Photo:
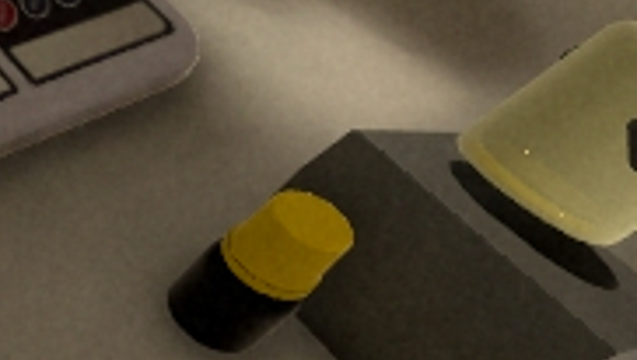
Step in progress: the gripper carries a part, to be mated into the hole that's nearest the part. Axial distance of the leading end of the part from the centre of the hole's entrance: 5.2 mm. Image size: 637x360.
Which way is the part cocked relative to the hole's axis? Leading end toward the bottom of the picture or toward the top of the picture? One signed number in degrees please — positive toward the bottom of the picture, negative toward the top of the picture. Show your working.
Leading end at (526, 191)
20 mm back along its center line: (596, 144)
If it were straight, that would be at (598, 145)
The difference has a component of 2.3 px toward the top of the picture
At about 4.93 px/mm, that's 2.3 / 4.93 = 0.5 mm
Its tail end leans asin(0.5 / 20) = 1° that way, so its leading end points toward the bottom of the picture
So: 1
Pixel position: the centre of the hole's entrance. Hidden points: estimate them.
(530, 221)
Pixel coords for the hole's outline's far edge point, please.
(547, 210)
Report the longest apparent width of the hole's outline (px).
211
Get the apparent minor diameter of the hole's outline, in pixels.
40
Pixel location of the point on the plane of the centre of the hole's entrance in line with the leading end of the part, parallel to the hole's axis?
(509, 202)
